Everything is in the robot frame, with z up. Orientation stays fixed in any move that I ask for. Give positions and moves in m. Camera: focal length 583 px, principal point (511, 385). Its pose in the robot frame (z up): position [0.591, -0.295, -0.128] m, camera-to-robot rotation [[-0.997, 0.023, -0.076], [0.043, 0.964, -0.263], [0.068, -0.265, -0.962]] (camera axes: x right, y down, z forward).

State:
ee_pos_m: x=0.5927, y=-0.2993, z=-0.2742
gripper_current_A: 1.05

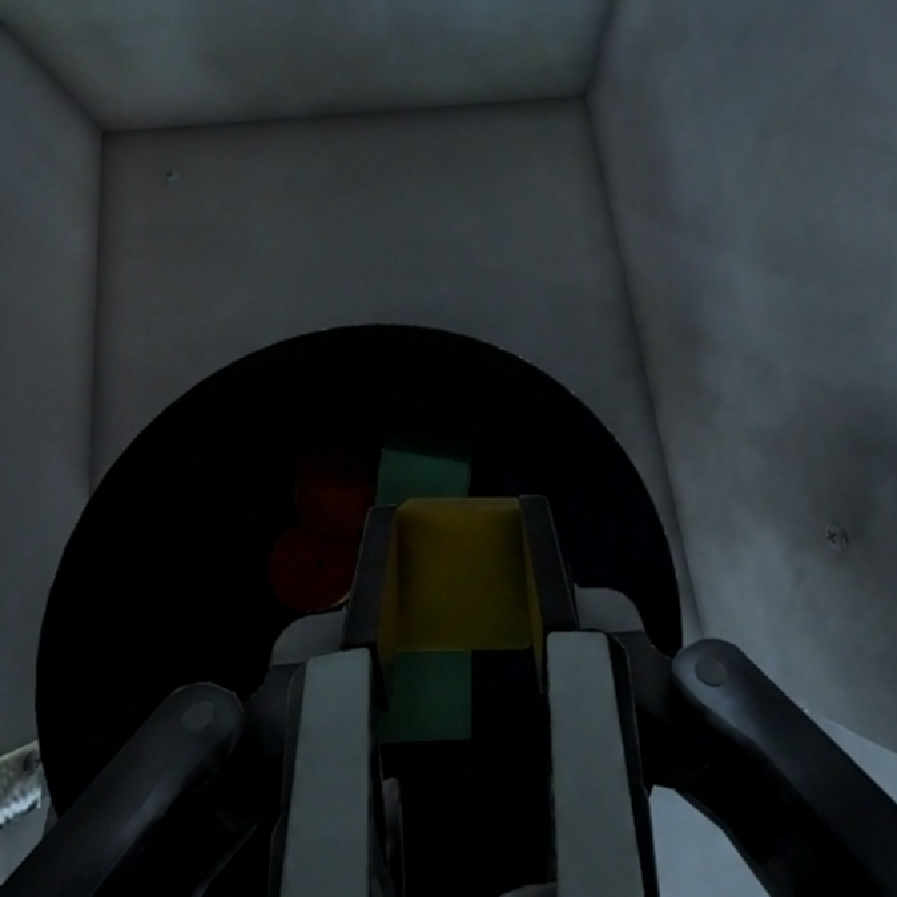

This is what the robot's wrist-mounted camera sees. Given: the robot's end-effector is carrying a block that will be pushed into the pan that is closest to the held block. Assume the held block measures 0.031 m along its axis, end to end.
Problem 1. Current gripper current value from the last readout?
1.05 A
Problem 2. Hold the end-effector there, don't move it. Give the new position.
x=0.5927, y=-0.2993, z=-0.2742
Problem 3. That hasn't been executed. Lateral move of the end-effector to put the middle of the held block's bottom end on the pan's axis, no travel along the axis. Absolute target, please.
x=0.6177, y=-0.2835, z=-0.2742
